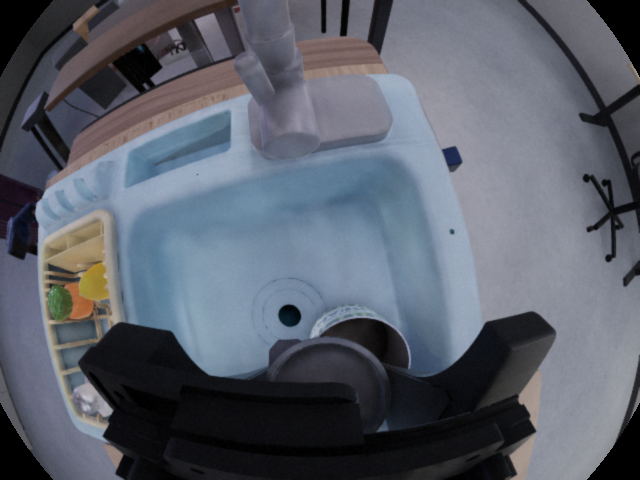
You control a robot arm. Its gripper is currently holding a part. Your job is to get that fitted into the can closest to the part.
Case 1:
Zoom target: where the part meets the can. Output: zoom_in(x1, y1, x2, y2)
zoom_in(200, 180, 500, 480)
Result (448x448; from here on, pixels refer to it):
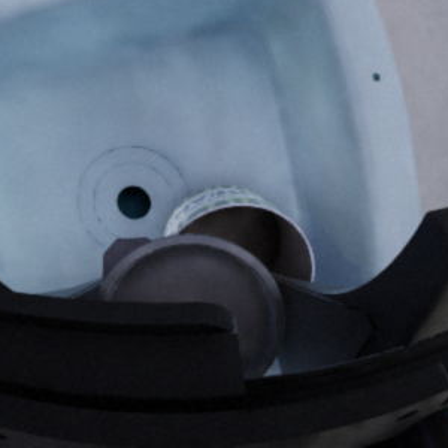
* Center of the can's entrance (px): (237, 280)
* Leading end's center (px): (189, 320)
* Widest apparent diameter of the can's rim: 155 px
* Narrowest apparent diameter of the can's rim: 135 px
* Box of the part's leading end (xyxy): [109, 244, 268, 388]
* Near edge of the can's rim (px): (224, 207)
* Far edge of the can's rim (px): (248, 342)
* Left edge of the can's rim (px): (160, 293)
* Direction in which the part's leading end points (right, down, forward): [0.02, 0.35, 0.94]
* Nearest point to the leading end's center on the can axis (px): (241, 291)
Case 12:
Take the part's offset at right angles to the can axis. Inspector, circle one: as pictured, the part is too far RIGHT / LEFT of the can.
Left
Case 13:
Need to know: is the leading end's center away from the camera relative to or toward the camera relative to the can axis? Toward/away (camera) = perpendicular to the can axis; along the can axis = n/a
Away
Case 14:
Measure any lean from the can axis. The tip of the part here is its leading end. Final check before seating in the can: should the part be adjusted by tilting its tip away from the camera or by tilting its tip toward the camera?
It should be adjusted by tilting its tip 12.9° toward the camera.
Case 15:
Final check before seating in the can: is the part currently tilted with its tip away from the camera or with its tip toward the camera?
It is tilted with its tip 12.9° away from the camera.
